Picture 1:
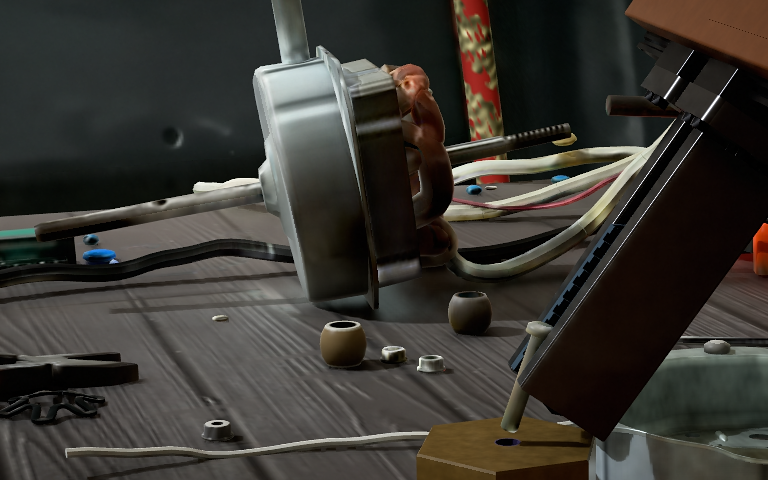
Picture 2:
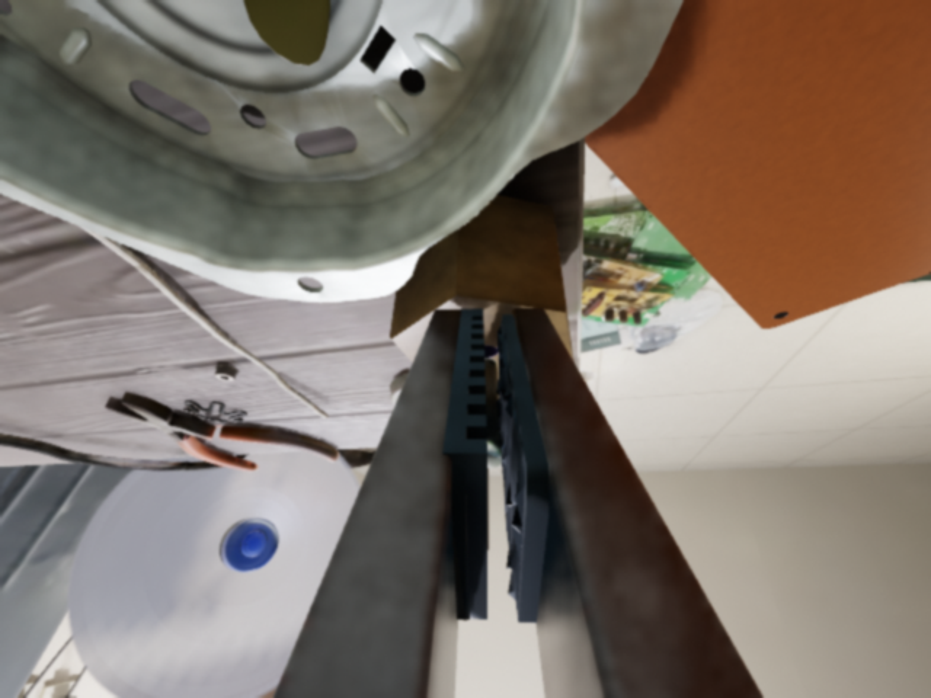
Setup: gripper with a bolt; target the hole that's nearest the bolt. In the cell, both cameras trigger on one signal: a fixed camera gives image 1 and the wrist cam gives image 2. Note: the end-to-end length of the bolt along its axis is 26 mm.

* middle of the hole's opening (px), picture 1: [507, 442]
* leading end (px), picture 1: [508, 430]
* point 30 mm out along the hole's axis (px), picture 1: [506, 315]
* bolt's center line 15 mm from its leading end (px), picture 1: [528, 369]
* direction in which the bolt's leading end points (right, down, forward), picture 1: [-0.30, 0.94, 0.16]
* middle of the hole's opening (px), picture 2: [486, 351]
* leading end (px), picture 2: [487, 362]
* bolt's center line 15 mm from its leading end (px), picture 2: [489, 413]
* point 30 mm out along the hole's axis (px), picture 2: [486, 484]
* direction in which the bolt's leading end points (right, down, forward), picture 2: [0.03, -0.66, 0.75]
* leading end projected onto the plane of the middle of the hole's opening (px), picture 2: [487, 351]
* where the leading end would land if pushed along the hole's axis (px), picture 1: [508, 442]
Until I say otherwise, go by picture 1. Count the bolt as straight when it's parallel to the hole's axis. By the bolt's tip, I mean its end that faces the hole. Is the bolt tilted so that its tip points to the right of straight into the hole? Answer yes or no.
no
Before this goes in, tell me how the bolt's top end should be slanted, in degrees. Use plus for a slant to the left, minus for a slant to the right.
+18.6°
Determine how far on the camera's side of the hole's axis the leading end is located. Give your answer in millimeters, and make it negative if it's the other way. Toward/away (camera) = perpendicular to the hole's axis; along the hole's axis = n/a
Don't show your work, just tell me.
+0.4
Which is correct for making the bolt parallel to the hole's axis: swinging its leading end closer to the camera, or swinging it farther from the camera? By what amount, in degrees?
2.4° farther
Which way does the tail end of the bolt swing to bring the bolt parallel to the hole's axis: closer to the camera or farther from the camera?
closer
